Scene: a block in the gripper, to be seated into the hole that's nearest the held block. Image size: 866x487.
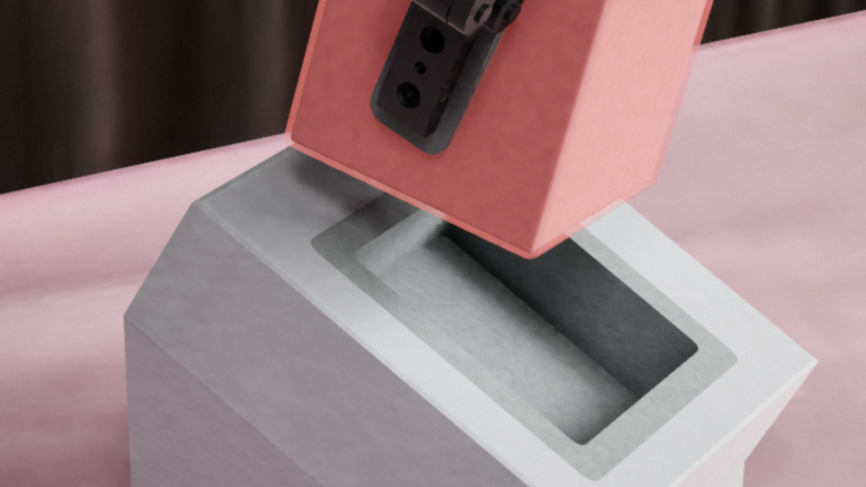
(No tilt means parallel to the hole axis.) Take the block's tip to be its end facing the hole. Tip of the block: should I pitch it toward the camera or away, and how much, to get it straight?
Away, 5°

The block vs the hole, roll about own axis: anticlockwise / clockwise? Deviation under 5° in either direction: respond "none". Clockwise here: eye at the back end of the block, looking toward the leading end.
none

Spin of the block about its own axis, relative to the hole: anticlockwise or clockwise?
clockwise

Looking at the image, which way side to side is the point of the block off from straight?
Right
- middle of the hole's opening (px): (531, 302)
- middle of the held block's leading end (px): (473, 164)
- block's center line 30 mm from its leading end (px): (504, 53)
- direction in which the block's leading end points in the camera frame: [-0.25, 0.87, 0.41]
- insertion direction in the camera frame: [-0.48, 0.72, 0.50]
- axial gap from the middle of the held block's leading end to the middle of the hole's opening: 24.3 mm
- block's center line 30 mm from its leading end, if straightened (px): (533, 72)
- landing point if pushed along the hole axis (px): (426, 236)
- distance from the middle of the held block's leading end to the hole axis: 30.5 mm
